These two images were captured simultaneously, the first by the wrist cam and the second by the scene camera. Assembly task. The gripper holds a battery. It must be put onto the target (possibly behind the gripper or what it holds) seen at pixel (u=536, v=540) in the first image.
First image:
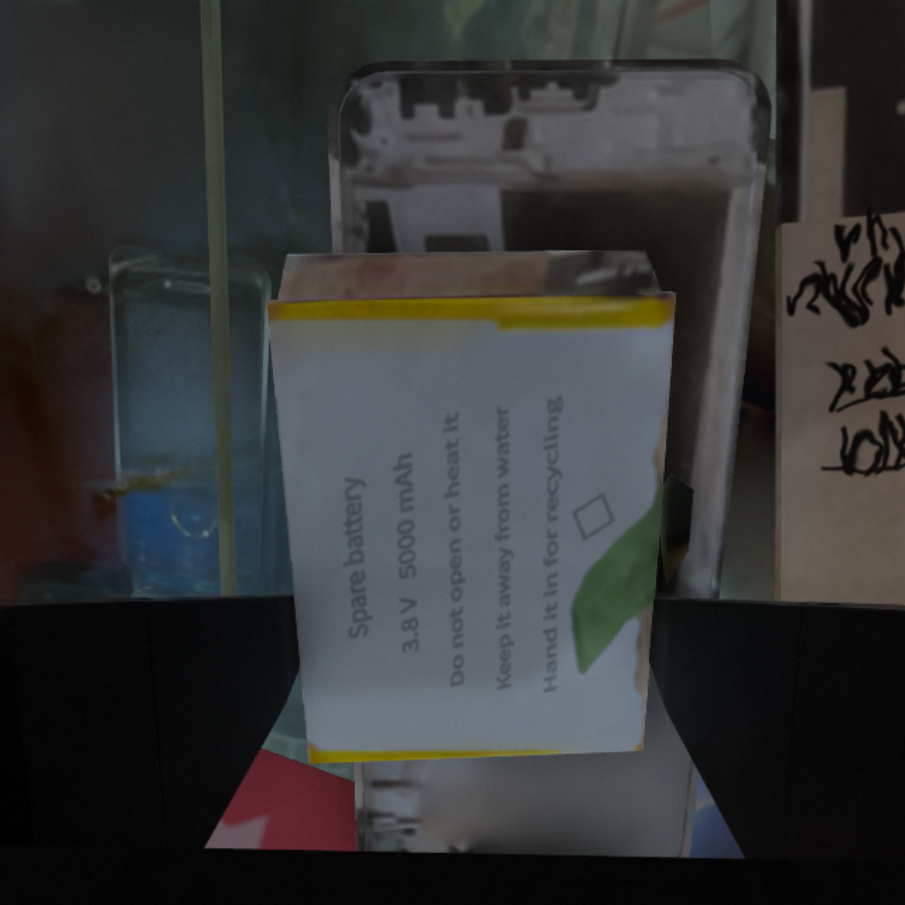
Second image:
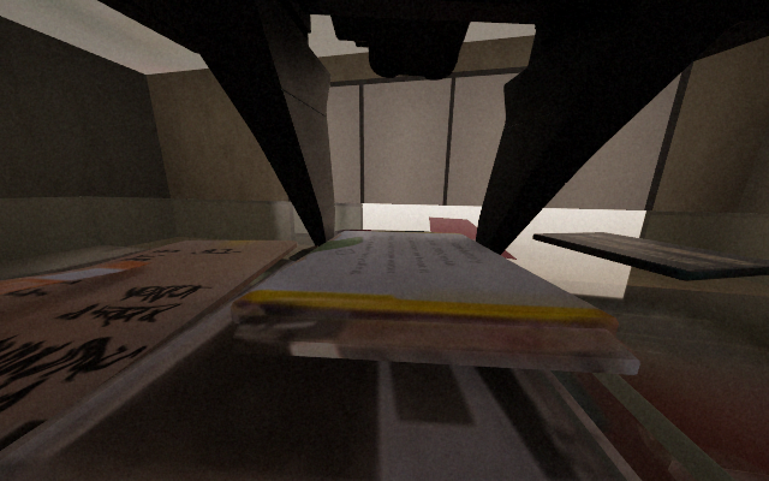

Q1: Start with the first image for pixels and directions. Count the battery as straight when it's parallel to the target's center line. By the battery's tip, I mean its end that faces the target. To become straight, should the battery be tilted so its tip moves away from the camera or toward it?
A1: It should be tilted so its tip moves away from the camera.

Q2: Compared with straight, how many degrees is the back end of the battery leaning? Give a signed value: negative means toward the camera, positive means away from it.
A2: +2°

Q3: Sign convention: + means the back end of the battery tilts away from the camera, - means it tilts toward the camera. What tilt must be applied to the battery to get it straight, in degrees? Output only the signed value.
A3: -2

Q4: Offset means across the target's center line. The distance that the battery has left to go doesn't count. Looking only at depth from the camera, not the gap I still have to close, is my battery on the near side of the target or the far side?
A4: It's on the near side.

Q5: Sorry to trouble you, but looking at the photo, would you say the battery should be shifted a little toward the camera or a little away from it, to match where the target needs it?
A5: away

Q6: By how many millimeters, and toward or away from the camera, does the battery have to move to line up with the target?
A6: 6.5 mm away from the camera.

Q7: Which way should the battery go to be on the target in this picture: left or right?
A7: right

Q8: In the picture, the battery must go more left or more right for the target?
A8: More right
